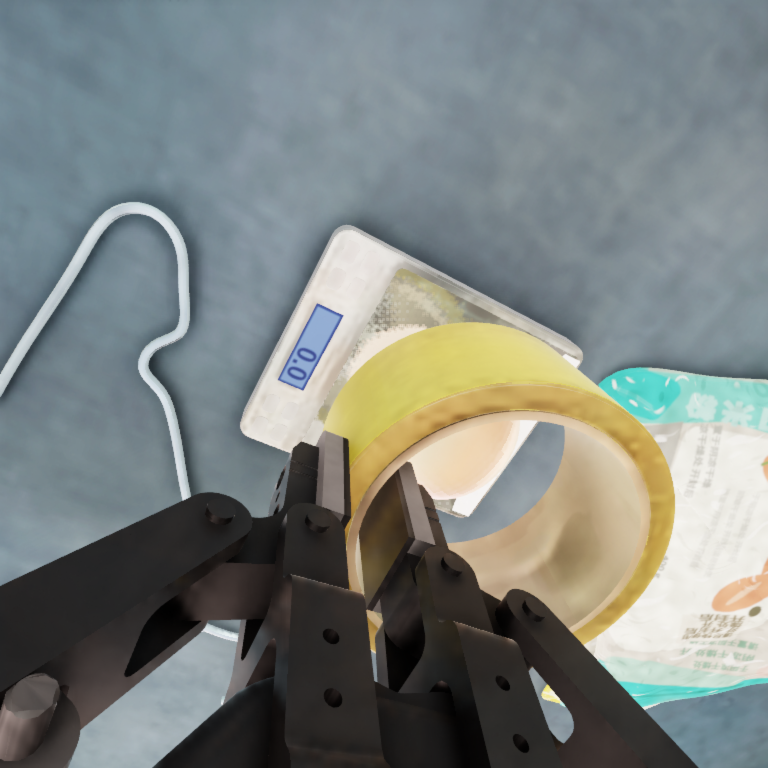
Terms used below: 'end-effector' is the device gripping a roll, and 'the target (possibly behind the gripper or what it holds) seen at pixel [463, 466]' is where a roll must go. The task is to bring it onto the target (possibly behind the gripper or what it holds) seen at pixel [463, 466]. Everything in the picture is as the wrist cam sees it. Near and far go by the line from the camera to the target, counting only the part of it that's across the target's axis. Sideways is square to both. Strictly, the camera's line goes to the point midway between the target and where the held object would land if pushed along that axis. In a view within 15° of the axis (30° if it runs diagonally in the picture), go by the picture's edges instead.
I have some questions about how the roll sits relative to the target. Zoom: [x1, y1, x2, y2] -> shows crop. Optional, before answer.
[200, 250, 640, 690]
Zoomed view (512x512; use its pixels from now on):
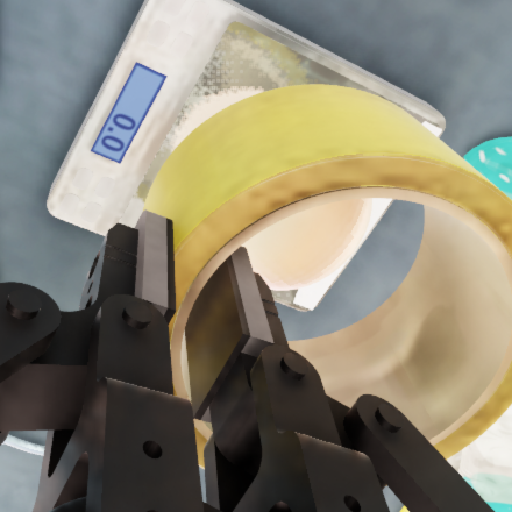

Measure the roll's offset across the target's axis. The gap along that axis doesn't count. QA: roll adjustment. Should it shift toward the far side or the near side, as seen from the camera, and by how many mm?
Far side, 6 mm

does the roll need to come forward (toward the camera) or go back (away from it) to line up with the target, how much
back, 6 mm

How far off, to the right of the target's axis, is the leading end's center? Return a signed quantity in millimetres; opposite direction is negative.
0

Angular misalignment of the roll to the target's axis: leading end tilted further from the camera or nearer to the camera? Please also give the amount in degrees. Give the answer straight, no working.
Further, 0.9°
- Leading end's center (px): (300, 238)
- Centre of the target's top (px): (306, 251)
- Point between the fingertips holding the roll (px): (178, 276)
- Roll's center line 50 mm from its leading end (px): (346, 343)
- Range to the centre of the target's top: 20.4 cm
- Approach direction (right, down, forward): [-0.10, -0.40, 0.91]
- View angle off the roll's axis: 33.4°
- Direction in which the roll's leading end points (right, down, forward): [-0.10, -0.39, 0.92]
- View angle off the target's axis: 35.6°
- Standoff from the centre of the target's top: 1 mm
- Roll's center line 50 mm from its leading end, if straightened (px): (346, 345)
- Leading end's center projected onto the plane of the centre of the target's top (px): (299, 236)
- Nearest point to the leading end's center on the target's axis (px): (307, 253)
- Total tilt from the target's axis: 0.9°
